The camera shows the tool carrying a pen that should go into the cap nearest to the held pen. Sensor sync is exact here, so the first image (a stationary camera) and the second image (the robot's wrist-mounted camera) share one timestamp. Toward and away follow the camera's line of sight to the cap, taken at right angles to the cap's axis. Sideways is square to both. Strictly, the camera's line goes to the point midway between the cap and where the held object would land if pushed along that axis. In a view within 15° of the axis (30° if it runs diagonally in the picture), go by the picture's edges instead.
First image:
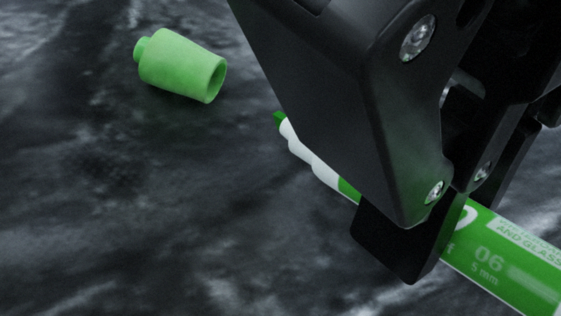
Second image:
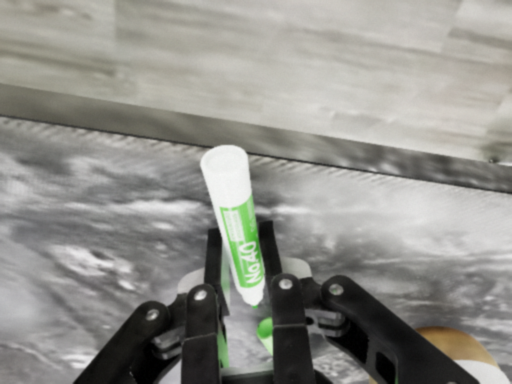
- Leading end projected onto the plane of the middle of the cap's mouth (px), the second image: (273, 326)
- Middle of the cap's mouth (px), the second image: (266, 328)
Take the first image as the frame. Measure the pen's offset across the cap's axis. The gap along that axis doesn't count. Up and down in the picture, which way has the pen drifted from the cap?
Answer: Down
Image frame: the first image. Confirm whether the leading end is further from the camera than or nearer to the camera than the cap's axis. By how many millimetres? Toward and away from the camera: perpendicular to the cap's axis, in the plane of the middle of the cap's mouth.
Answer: 4.8 mm nearer
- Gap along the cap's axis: 23.2 mm
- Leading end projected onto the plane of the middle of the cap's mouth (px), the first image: (208, 86)
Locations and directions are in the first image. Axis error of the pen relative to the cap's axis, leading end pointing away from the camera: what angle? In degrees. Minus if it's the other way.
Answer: 26
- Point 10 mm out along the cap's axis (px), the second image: (258, 319)
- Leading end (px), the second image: (255, 306)
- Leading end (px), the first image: (275, 115)
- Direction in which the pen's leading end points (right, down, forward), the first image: [-0.68, -0.45, 0.58]
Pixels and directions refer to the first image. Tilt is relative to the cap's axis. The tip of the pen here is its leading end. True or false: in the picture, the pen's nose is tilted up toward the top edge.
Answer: True
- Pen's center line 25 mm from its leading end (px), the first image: (334, 152)
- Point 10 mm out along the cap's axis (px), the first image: (244, 93)
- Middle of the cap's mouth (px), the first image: (216, 81)
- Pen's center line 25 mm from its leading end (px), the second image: (250, 284)
